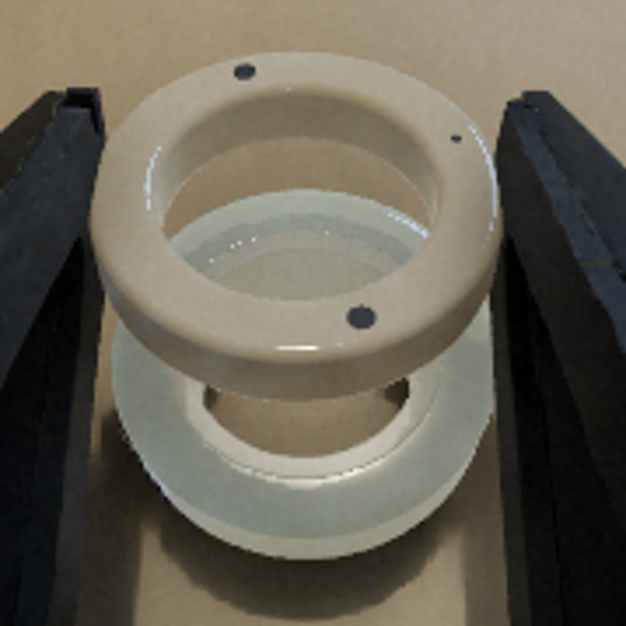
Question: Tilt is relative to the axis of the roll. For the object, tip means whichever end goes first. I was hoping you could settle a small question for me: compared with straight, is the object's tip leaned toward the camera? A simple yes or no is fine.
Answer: Yes

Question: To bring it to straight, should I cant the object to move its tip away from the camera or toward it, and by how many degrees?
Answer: Tip away from the camera, 12°

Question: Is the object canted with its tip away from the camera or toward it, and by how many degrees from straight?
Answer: Tip toward the camera, 12°

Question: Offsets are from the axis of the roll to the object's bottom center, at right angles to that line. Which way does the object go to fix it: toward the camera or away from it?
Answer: Toward the camera, 3.9 mm.

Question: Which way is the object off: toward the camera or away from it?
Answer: Away from the camera, 3.9 mm.
